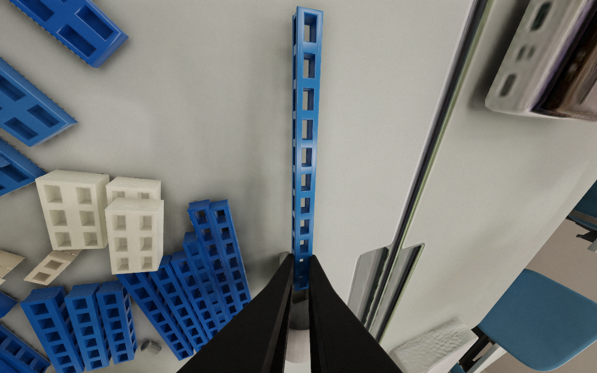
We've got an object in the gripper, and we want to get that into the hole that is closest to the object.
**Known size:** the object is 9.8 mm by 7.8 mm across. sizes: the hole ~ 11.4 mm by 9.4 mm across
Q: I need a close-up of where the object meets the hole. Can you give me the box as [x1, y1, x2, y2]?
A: [250, 240, 350, 340]
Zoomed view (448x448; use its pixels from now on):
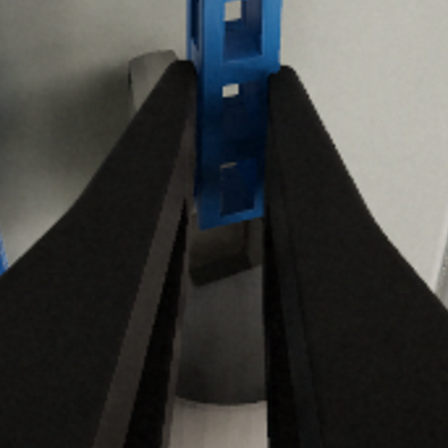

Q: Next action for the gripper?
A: Tilt the object's back end 2° right and 7° toward the camera, pivoting on its leading end. Twist it 4° counterclockwise, as seen from its back end. Move the object 2.7 mm toward the camera. Then slide it straight in.

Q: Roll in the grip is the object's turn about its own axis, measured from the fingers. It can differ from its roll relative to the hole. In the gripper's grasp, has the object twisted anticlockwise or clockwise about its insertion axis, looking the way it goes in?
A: Anticlockwise

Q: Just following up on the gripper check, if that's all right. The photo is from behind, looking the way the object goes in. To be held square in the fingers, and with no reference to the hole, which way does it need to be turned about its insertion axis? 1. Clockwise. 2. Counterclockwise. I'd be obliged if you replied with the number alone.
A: 1

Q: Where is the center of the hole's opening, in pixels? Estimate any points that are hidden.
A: (223, 239)

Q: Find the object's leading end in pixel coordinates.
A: (228, 199)

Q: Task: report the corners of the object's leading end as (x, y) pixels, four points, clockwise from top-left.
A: (184, 184), (254, 168), (273, 215), (200, 233)

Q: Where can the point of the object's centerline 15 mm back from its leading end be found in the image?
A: (230, 106)

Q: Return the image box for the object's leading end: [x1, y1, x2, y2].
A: [184, 168, 273, 233]

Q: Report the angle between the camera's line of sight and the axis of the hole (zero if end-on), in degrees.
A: 34°

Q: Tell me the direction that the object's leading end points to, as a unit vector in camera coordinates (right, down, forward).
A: [-0.01, 0.95, 0.32]

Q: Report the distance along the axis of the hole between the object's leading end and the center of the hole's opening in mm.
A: 4.2 mm

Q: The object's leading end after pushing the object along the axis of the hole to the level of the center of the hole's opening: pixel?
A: (226, 220)

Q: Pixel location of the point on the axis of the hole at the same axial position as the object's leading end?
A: (225, 218)

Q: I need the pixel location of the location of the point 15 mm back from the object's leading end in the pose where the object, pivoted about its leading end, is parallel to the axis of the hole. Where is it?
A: (234, 118)
